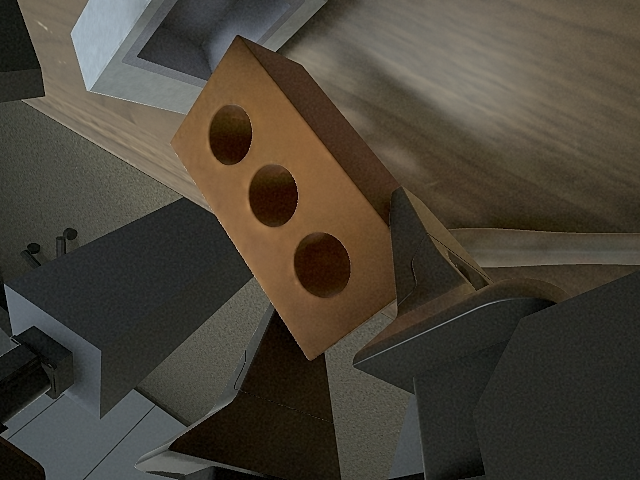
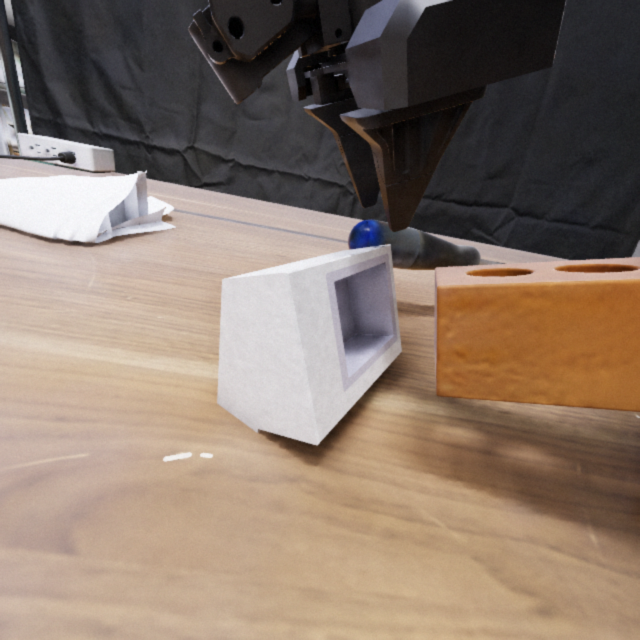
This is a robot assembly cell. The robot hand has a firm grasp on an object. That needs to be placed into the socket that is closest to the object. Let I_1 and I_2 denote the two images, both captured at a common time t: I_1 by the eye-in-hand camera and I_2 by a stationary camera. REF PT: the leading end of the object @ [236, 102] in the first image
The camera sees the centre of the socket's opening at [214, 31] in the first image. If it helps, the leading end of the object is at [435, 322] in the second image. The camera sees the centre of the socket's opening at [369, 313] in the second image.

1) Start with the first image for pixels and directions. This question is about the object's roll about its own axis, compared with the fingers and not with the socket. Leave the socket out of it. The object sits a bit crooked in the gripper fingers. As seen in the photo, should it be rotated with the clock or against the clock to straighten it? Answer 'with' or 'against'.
against

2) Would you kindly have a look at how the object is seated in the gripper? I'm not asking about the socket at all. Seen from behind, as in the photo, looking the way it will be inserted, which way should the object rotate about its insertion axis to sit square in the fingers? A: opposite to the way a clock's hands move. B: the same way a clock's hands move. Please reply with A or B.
A

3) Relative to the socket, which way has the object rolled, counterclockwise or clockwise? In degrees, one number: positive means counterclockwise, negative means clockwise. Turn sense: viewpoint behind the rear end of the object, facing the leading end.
-1

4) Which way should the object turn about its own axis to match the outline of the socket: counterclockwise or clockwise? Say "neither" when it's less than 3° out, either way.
neither

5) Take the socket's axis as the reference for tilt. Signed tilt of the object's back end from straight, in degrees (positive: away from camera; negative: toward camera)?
-6°

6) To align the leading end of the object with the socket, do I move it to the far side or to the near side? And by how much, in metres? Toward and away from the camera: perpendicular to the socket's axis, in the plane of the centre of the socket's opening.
Near side, 0.0048 m

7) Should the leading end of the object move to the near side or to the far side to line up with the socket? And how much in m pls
Near side, 0.0048 m

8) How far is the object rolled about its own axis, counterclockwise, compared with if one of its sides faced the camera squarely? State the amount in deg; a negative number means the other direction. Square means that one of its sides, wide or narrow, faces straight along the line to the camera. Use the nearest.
27

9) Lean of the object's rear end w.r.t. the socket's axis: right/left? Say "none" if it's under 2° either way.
Right

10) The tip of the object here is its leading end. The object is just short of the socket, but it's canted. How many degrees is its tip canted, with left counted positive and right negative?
+14°

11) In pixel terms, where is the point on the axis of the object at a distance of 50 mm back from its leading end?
[306, 198]

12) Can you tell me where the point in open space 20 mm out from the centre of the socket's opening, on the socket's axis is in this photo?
[230, 72]

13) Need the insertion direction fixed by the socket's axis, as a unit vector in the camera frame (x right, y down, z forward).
[-0.35, -0.92, 0.18]

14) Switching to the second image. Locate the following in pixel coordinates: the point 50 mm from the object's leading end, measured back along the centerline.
[591, 323]

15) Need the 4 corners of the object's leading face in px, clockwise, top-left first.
[434, 267], [436, 286], [436, 397], [434, 346]

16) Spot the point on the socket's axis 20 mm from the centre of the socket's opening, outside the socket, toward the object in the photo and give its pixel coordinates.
[412, 313]

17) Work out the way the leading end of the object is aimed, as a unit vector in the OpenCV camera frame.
[-0.94, 0.00, 0.33]

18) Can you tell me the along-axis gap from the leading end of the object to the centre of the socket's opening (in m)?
0.0300 m

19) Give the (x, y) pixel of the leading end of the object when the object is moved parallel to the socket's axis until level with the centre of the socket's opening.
[366, 322]

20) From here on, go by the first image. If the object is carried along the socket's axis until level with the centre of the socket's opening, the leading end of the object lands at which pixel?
[214, 40]

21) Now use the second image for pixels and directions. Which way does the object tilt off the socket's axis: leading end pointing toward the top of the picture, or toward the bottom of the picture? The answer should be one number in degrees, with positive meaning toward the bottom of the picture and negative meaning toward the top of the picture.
0
